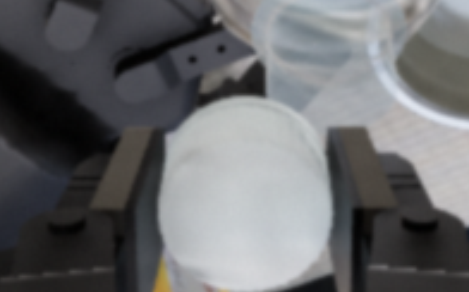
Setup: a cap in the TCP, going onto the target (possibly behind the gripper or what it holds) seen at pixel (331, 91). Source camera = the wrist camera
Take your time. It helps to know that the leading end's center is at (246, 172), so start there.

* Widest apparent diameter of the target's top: 133 px
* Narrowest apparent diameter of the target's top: 93 px
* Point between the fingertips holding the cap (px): (246, 191)
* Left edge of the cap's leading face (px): (163, 174)
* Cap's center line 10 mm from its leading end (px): (244, 199)
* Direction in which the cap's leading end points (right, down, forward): [0.00, -0.29, 0.96]
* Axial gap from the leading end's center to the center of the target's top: 11.9 mm
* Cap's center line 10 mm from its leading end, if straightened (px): (244, 216)
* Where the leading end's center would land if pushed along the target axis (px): (248, 125)

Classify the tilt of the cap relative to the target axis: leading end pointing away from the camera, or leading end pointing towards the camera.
Away

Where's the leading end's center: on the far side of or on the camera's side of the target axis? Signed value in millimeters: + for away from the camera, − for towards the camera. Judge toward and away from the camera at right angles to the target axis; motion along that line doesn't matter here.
9.3

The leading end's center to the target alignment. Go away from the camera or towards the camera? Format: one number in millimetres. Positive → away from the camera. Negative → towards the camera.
-9.3

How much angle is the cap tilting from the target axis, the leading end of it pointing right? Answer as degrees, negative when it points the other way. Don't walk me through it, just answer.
-1.3
